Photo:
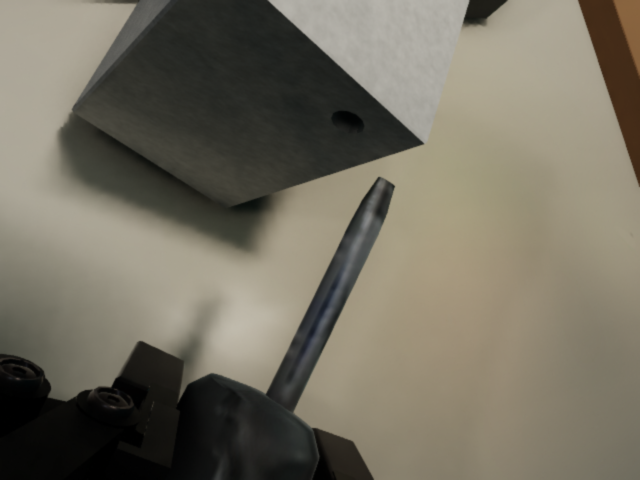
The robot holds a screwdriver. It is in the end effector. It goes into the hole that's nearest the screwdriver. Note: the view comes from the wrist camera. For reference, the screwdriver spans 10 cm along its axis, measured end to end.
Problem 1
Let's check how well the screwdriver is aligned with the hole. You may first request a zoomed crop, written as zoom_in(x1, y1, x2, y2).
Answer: zoom_in(230, 40, 590, 400)
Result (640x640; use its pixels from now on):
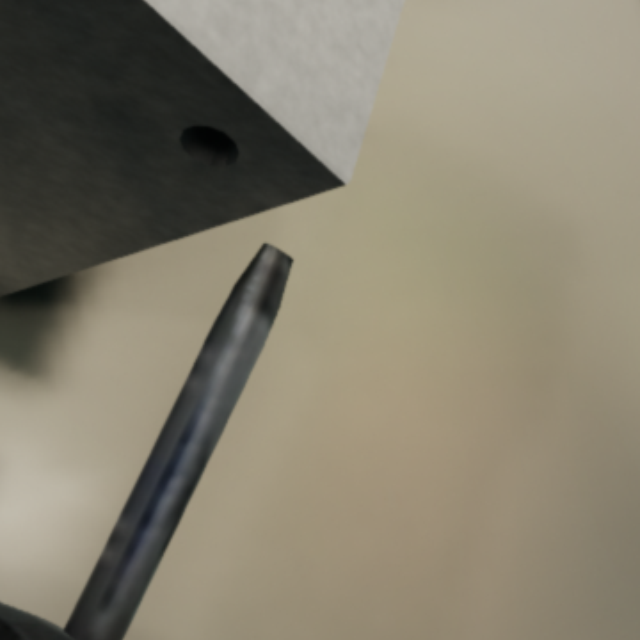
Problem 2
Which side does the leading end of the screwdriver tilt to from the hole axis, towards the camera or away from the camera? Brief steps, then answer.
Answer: If it were straight, the screwdriver would be seen about 60° from end-on
It's seen about 72° from end-on
Its back end leans 72 - 60 = 12° away from the camera, so its leading end points towards the camera
Answer: Towards
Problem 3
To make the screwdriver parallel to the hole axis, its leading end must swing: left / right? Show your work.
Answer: Leading end at [278, 251]
30 mm back along its center line: [135, 542]
If it were straight, that would be at [181, 554]
The difference has a component of 44.9 px left
At about 11.69 px/mm, that's 44.9 / 11.69 = 3.8 mm
Its back end leans asin(3.8 / 30) = 7° that way, so its leading end points right
Answer: Left
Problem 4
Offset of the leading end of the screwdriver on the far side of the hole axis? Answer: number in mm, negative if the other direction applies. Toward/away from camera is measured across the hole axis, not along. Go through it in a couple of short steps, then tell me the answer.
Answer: Leading end at [278, 251], hole at [209, 146]
Gap along the axis ≈ 11.2 mm
Pushed straight in, it lands at [309, 157]
Its miss has a component of 21.7 px towards the camera
Scale that way ≈ 5.91 px/mm
Offset = 21.7 / 5.91 = 3.7 mm
Answer: -3.7
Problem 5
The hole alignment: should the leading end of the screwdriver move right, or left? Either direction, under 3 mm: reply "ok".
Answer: Left
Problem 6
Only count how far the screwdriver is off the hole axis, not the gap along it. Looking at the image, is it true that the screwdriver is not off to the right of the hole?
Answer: No
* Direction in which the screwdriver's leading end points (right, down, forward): [0.45, -0.88, 0.17]
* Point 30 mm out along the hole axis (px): [111, 408]
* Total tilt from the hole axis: 14 deg
